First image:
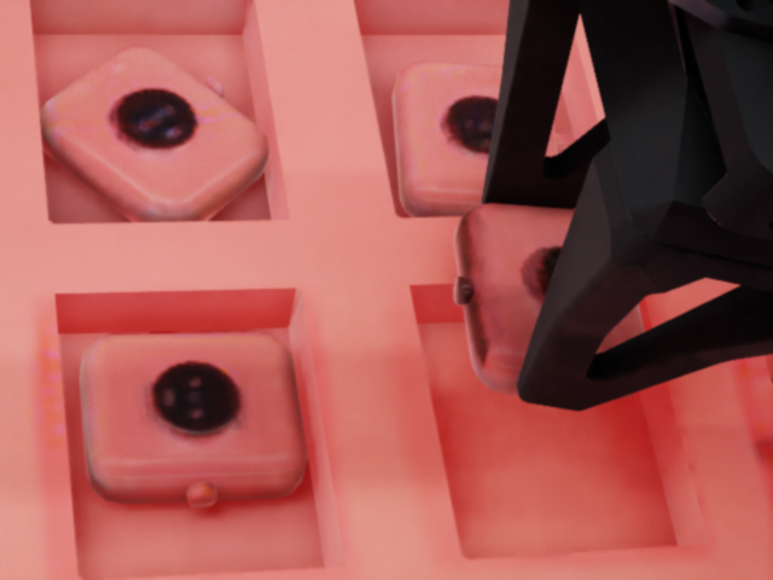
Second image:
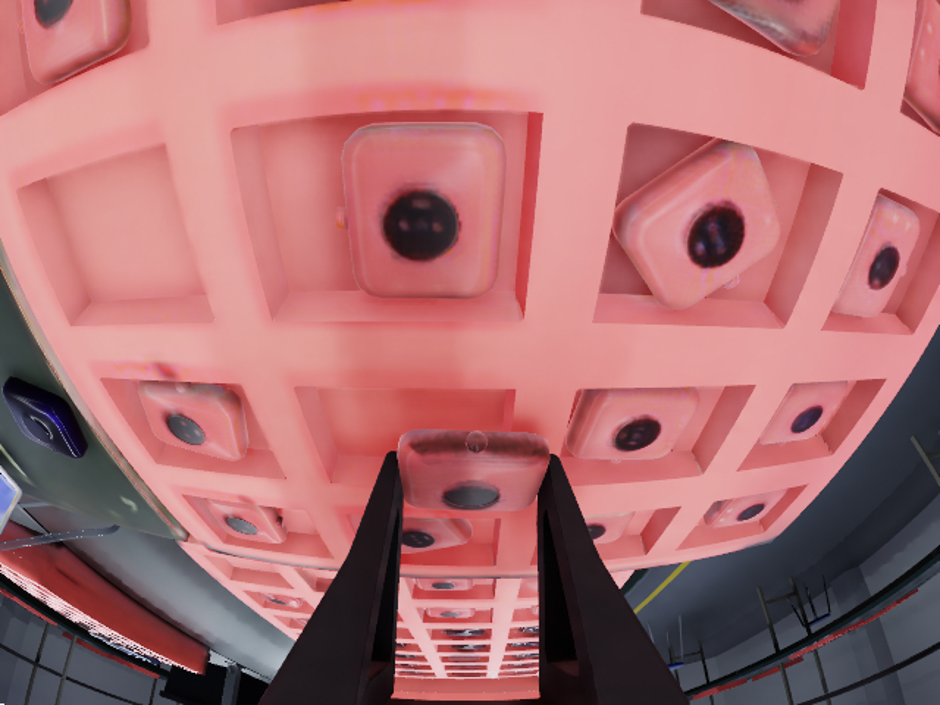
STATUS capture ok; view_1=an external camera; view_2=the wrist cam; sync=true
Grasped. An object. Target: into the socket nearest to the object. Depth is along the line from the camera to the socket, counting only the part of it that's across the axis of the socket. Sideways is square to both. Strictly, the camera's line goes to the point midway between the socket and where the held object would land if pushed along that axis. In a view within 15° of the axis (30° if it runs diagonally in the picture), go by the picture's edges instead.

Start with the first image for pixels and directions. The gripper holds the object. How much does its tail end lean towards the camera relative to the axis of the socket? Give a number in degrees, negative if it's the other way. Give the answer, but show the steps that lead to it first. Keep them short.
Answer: Leading end at [544, 311]
10 mm back along its center line: [560, 281]
If it were straight, that would be at [556, 281]
The difference has a component of 1.3 px away from the camera
At about 4.08 px/mm, that's 1.3 / 4.08 = 0.3 mm
Its tail end leans asin(0.3 / 10) = 2° that way, so its leading end points towards the camera
So: -2

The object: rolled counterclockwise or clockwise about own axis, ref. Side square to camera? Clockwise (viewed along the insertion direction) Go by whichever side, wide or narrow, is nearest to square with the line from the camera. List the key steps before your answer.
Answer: Across its leading end, its midline runs from [460, 306] to [626, 316]
Square to the camera, that would run from [466, 268] to [622, 354]
So it's rolled about 32° counterclockwise
So: Counterclockwise

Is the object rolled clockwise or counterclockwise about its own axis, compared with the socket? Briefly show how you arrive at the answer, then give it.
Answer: Across its leading end, its midline runs from [460, 306] to [626, 316]
Matched to the socket, that would run from [460, 309] to [625, 313]
So it's rolled about 3° clockwise
So: Clockwise

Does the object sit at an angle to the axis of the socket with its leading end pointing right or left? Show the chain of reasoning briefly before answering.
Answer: Leading end at [544, 311]
10 mm back along its center line: [560, 281]
If it were straight, that would be at [556, 281]
The difference has a component of 3.9 px right
At about 5.25 px/mm, that's 3.9 / 5.25 = 0.7 mm
Its tail end leans asin(0.7 / 10) = 4° that way, so its leading end points left
So: Left

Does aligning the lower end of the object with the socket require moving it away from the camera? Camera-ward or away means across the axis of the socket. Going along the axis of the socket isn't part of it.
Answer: No

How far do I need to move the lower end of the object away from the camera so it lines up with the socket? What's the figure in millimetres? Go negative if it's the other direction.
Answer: -16.2
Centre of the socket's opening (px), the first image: [555, 411]
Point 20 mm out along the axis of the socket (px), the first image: [581, 353]
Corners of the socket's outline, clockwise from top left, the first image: [407, 283], [639, 278], [711, 547], [461, 560]
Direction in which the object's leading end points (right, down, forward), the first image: [-0.25, 0.57, 0.78]
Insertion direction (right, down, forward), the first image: [-0.18, 0.58, 0.80]
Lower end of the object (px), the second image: [471, 462]
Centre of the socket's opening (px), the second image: [409, 444]
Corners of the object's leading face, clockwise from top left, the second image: [397, 424], [552, 430], [530, 490], [404, 487]
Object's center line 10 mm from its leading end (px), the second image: [471, 492]
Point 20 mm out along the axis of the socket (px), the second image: [403, 500]
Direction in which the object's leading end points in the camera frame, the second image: [0.00, -0.70, 0.72]
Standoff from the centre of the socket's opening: 6.7 mm
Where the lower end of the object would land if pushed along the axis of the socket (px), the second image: [471, 444]
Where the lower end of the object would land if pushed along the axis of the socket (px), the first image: [536, 330]

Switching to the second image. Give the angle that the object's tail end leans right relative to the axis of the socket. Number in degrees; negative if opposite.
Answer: 0
